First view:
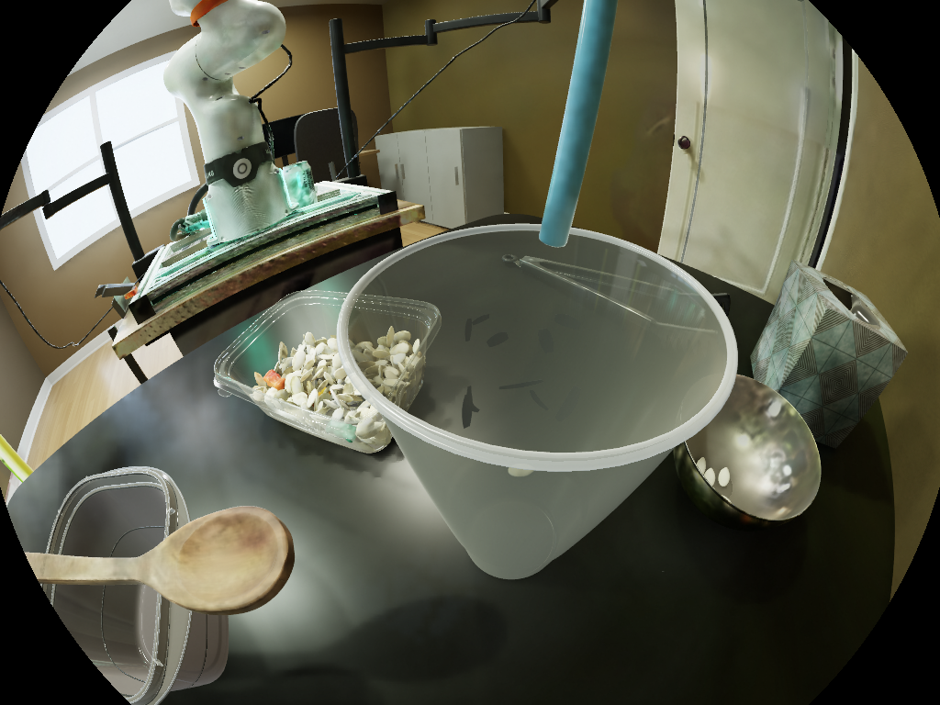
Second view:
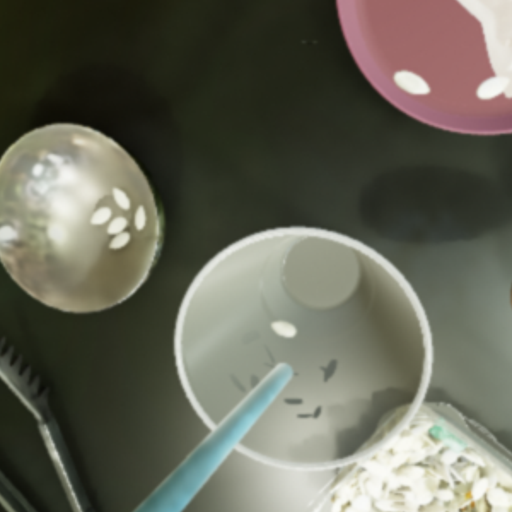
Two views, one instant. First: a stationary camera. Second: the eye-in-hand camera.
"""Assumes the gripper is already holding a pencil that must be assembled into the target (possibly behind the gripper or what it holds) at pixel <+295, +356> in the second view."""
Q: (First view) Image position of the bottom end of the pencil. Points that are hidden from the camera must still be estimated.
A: [551, 243]
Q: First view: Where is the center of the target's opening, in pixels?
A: [543, 285]
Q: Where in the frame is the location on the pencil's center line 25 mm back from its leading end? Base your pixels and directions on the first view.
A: [575, 140]
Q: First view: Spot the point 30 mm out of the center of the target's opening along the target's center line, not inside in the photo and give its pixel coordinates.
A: [549, 159]
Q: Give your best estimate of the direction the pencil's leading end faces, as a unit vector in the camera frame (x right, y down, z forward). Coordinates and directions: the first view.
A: [-0.12, 0.75, 0.65]
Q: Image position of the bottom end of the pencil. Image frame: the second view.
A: [284, 371]
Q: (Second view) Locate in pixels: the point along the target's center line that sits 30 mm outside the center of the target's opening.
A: [286, 389]
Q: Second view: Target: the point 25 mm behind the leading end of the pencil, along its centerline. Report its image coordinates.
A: [263, 395]
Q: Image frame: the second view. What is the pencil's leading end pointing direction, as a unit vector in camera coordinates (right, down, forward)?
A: [0.36, -0.15, 0.92]
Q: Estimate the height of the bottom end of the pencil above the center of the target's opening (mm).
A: 9.7 mm
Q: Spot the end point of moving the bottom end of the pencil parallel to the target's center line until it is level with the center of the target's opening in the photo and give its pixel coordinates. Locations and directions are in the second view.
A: [287, 361]
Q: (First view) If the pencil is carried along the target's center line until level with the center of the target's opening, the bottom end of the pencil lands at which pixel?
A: [549, 279]
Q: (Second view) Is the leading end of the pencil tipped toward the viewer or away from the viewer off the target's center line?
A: away
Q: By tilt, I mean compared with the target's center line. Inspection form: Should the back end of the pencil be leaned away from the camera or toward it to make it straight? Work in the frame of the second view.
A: The back end should be leaned 2° away from the camera.
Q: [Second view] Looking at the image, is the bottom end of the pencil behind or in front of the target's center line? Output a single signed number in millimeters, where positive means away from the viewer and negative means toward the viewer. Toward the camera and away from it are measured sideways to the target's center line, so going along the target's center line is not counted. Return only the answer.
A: 3.0
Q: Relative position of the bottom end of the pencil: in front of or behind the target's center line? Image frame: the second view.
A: behind
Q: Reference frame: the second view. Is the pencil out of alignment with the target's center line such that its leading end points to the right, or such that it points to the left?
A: right
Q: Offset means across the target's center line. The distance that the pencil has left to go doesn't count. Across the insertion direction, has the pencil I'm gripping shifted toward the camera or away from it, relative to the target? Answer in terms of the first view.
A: It has shifted away from the camera.
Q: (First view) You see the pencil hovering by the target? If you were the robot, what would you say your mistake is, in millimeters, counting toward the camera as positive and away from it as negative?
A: -3.6 mm
